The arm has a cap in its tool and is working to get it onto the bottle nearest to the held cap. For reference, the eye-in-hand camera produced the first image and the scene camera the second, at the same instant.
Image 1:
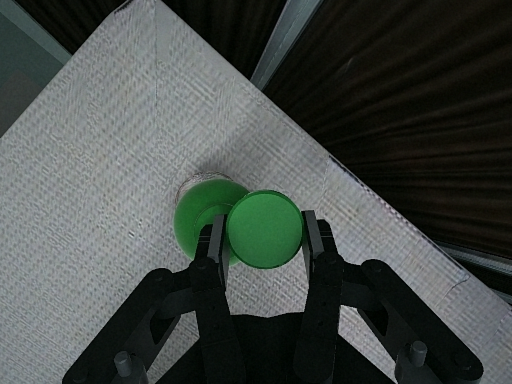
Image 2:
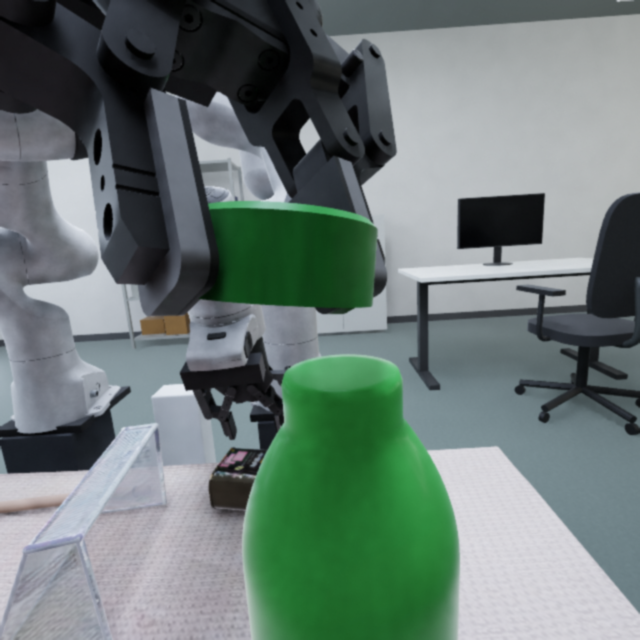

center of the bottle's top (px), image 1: (222, 232)
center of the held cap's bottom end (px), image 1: (265, 225)
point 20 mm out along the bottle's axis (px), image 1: (224, 237)
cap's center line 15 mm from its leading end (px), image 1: (265, 229)
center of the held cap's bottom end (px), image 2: (281, 300)
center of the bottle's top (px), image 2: (341, 371)
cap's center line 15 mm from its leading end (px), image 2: (285, 231)
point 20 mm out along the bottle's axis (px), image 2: (337, 301)
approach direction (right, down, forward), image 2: [0.06, 0.98, 0.21]
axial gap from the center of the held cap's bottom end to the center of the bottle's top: 24.3 mm
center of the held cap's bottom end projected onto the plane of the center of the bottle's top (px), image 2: (290, 402)
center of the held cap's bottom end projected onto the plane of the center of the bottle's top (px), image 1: (258, 221)
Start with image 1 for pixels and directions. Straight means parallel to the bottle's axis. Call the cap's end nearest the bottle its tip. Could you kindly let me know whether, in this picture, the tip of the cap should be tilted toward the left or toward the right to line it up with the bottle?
The tip should be tilted toward the left.
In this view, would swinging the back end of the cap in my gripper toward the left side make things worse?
Yes
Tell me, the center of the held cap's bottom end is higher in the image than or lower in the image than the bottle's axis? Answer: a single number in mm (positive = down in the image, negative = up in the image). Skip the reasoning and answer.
-6.6
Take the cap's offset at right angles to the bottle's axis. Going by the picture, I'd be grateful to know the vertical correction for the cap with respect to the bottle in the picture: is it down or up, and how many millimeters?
Down, 6.6 mm
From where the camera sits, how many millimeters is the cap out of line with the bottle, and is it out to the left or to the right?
22.0 mm, to the right
